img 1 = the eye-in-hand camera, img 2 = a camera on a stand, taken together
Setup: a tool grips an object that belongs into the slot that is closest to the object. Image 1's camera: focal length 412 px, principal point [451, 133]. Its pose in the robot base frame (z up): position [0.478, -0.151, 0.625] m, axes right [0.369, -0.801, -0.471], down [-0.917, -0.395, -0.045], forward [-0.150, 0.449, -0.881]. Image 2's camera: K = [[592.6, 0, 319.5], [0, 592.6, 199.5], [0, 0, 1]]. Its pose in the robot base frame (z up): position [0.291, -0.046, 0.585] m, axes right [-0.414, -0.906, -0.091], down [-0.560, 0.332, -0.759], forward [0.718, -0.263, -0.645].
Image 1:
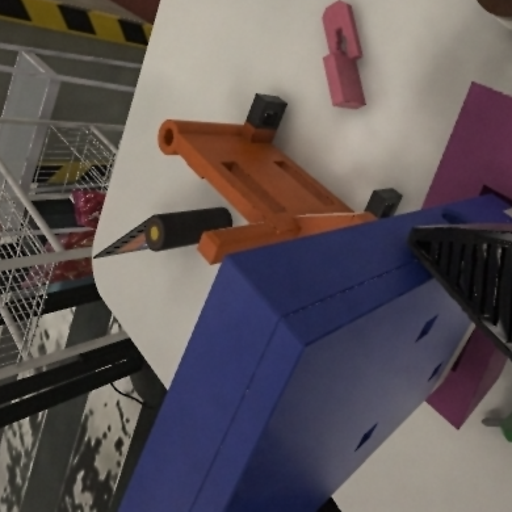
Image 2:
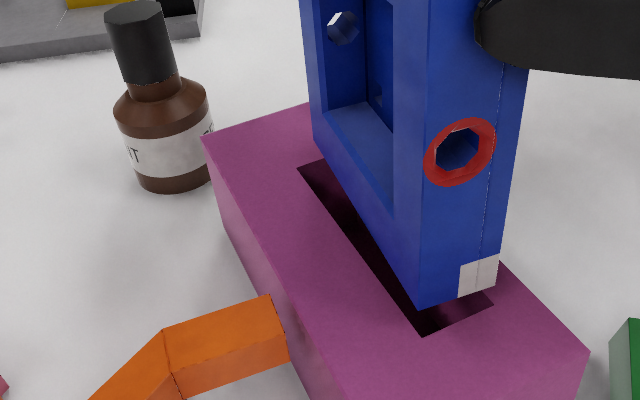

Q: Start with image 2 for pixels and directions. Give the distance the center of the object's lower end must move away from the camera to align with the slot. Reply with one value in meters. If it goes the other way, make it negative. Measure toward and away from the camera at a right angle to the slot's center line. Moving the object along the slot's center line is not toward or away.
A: -0.0015
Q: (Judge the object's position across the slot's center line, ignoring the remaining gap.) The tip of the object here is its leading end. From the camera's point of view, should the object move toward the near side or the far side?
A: Toward the near side.
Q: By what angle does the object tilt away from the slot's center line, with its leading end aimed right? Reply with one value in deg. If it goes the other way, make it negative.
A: -1
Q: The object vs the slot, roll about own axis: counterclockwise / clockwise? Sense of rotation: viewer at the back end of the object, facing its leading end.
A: Clockwise
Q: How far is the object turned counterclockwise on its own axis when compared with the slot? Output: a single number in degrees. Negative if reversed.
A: -6
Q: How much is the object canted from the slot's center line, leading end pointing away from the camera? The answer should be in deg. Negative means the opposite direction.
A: 0
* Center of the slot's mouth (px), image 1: [469, 279]
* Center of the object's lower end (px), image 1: [467, 289]
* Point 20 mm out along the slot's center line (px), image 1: [445, 293]
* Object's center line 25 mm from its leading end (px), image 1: [435, 310]
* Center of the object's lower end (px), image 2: [389, 201]
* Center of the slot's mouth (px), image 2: [380, 226]
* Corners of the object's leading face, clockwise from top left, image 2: [313, 140], [370, 125], [495, 286], [417, 312]
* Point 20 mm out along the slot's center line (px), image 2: [378, 170]
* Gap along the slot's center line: 0.0080 m
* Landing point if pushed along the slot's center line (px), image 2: [390, 222]
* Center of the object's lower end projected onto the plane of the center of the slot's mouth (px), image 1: [475, 283]
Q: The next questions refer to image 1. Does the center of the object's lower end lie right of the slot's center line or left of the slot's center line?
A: Right
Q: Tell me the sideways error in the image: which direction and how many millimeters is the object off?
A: Right, 2.9 mm
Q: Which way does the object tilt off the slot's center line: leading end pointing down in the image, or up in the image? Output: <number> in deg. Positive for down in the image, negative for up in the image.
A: 0
